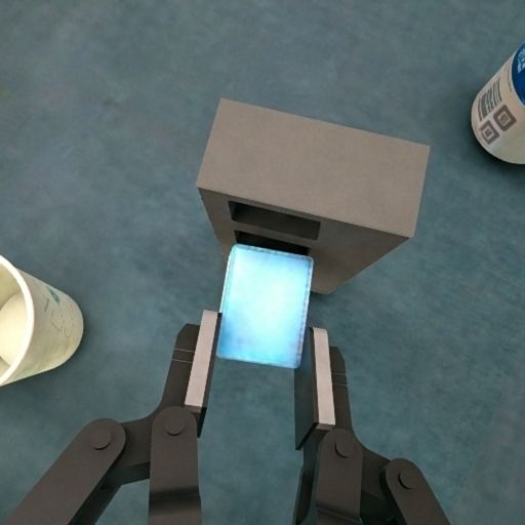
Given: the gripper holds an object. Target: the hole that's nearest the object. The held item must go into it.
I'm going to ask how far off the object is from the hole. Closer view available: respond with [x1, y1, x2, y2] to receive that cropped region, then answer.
[160, 200, 380, 420]
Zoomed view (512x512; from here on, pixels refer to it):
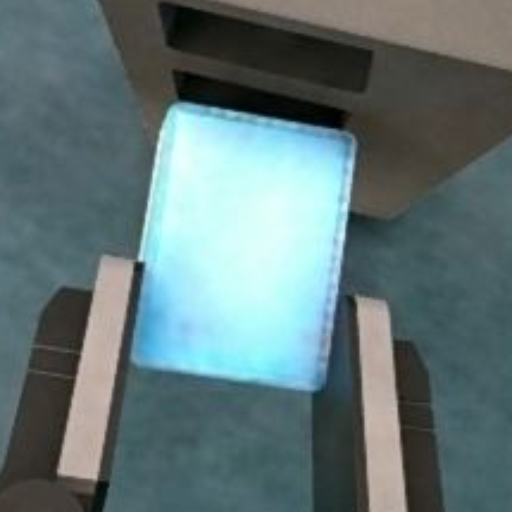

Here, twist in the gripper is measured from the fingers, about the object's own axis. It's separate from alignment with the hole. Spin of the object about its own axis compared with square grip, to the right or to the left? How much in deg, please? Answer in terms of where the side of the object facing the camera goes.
1 degree right

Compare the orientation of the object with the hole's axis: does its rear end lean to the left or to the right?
right

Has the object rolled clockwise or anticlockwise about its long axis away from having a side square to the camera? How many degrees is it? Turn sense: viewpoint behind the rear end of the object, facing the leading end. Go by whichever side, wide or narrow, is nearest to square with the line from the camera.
8 degrees clockwise

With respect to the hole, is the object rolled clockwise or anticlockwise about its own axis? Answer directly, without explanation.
clockwise

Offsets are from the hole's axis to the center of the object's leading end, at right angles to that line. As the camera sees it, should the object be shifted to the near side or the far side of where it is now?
the far side

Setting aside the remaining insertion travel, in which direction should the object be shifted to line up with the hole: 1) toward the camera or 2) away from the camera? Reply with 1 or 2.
2
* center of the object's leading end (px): [255, 127]
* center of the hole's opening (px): [259, 105]
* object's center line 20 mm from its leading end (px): [238, 241]
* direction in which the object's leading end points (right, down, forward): [0.15, -0.97, 0.19]

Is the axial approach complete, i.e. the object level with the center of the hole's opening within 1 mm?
no
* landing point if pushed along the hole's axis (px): [263, 94]
